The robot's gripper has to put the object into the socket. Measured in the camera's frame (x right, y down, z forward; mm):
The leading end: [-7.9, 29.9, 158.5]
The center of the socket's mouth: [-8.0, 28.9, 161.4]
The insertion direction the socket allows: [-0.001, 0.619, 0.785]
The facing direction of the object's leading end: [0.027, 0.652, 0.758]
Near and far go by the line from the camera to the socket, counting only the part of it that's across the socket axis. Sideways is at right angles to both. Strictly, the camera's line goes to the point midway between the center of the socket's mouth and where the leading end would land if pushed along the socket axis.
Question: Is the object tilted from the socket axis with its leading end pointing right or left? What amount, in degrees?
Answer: 1 degree right

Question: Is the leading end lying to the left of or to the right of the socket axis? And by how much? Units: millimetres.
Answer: 0.2 mm left

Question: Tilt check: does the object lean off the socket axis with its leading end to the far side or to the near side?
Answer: near side

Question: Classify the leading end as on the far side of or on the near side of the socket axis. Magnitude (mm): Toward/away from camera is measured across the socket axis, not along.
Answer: 2.6 mm to the near side
